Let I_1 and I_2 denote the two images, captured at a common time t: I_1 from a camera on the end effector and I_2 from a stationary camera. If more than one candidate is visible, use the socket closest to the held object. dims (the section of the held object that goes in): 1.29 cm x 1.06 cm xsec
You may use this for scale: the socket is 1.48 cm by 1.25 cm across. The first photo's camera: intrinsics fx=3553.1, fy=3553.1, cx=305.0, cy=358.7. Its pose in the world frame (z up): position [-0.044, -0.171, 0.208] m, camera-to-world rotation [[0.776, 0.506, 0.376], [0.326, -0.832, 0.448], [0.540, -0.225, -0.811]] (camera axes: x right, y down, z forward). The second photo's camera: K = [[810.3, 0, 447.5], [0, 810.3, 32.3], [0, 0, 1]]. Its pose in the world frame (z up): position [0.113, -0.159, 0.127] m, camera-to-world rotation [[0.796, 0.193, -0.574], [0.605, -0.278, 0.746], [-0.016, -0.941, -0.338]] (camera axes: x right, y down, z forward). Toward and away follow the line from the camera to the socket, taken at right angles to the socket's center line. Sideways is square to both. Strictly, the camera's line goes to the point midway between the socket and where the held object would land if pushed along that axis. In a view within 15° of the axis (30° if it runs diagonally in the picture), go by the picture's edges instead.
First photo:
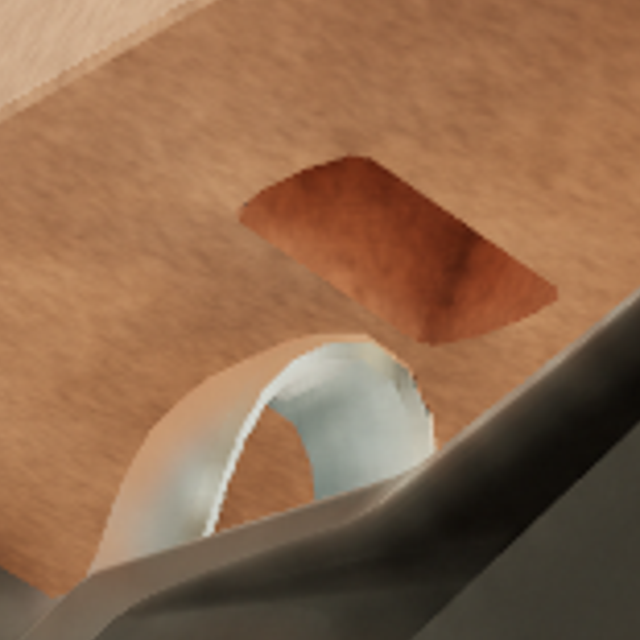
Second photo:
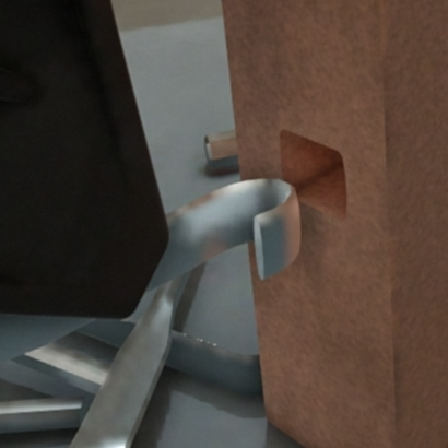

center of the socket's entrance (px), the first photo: (395, 254)
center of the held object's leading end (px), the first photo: (339, 366)
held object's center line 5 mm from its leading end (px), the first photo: (305, 443)
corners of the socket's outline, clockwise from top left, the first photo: (220, 209), (353, 145), (574, 299), (433, 353)
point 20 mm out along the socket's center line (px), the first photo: (267, 586)
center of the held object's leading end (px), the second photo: (292, 210)
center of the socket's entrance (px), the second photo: (312, 174)
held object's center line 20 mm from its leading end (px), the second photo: (176, 267)
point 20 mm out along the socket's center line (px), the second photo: (208, 232)
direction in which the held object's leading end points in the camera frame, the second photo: [0.66, -0.23, 0.72]
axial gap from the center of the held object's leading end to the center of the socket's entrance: 5.5 mm
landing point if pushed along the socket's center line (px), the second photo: (318, 195)
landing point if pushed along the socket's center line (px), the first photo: (373, 279)
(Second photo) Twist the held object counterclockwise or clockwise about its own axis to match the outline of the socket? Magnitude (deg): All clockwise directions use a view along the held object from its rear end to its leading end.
1° clockwise
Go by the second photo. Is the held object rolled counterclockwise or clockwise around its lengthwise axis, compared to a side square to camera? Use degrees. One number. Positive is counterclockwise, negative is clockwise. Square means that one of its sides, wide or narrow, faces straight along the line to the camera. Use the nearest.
-35
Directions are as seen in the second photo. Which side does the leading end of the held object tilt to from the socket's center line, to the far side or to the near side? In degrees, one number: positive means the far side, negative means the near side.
-2
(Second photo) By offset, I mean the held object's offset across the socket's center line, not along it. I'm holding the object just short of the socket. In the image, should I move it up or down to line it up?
up
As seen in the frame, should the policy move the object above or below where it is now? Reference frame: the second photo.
Above
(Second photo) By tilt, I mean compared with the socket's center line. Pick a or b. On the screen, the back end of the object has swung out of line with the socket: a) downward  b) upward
b
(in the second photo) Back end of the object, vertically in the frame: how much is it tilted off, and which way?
4°, up
